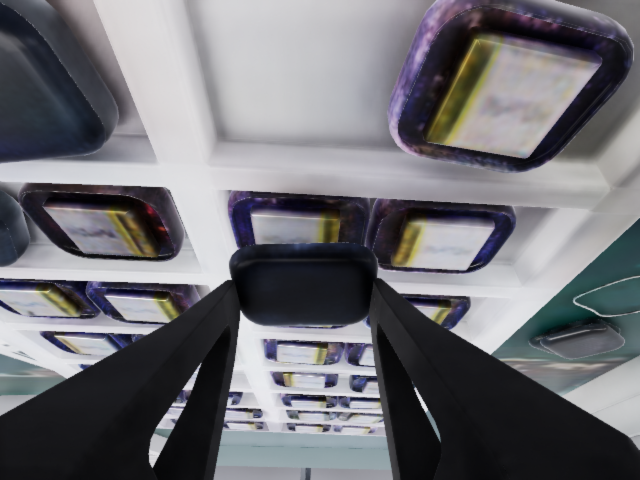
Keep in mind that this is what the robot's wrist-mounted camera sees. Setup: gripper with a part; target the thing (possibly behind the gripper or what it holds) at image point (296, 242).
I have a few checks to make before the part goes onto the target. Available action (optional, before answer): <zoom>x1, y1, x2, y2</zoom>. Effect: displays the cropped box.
<zoom>170, 160, 390, 380</zoom>
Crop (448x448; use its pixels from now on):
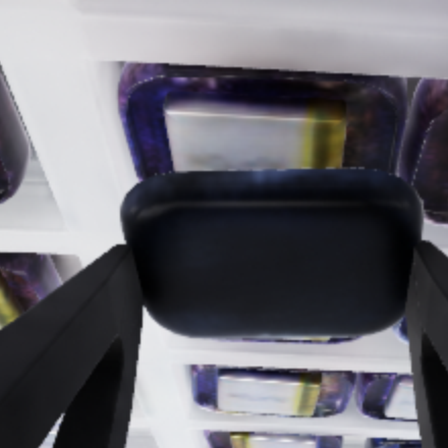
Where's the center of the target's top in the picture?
(256, 167)
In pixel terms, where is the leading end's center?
(275, 257)
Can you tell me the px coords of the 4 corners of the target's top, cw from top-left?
(161, 111), (348, 119), (337, 214), (178, 208)
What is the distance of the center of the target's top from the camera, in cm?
12.6 cm
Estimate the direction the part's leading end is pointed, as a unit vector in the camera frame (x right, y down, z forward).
[0.00, -0.66, 0.75]
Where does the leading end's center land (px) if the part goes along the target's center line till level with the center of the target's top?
(280, 179)
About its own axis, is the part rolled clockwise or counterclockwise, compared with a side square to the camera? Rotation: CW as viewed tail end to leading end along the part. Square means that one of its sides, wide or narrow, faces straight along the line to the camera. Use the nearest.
counterclockwise
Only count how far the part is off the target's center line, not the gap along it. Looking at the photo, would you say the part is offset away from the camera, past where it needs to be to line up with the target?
Yes
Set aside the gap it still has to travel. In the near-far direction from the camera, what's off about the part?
It's too far from the camera.
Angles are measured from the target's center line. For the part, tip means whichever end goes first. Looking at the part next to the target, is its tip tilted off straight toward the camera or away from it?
Its tip is tilted off away from the camera.
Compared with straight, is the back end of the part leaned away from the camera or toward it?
Toward the camera
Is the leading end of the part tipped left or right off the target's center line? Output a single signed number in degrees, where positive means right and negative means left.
-1
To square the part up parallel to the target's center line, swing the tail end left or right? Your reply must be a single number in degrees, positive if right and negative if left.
-1
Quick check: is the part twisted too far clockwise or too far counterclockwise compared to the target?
counterclockwise
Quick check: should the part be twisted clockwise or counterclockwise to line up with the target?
clockwise
